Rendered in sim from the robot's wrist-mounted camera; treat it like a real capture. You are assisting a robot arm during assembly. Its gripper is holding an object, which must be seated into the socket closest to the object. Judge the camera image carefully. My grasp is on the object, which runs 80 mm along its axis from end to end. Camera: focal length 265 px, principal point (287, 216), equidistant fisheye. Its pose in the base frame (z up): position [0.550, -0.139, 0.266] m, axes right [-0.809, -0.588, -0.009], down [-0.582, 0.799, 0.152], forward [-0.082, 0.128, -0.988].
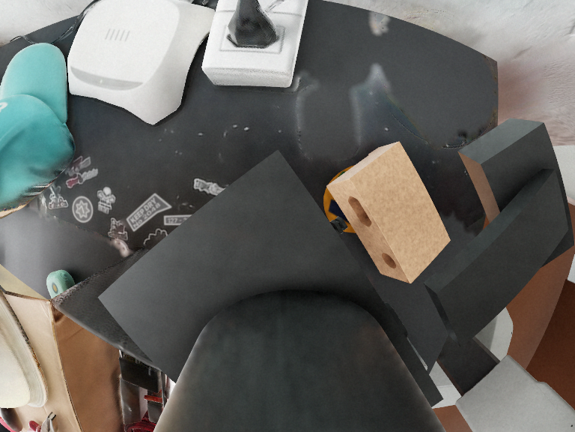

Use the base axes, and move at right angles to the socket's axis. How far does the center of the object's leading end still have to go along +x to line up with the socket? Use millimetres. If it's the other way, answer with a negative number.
-1.9
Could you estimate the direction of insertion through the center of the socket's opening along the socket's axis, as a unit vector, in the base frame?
[-0.32, -0.90, -0.28]
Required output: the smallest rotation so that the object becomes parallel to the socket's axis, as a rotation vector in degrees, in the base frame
[0, 0, 0]
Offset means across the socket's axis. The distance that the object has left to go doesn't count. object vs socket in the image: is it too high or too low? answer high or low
high
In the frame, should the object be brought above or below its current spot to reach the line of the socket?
Below
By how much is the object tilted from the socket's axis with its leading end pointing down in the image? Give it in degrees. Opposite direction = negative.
-1
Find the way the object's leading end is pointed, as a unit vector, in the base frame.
[-0.31, -0.90, -0.29]
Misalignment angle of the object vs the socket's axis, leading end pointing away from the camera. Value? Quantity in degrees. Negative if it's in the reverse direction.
0
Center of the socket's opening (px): (359, 211)
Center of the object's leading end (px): (342, 222)
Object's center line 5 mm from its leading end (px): (336, 227)
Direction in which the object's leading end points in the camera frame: [0.79, -0.58, 0.20]
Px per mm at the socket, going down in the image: 1.4
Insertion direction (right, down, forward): [0.79, -0.58, 0.19]
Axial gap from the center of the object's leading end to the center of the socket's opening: 15.8 mm
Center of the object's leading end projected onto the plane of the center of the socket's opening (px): (359, 209)
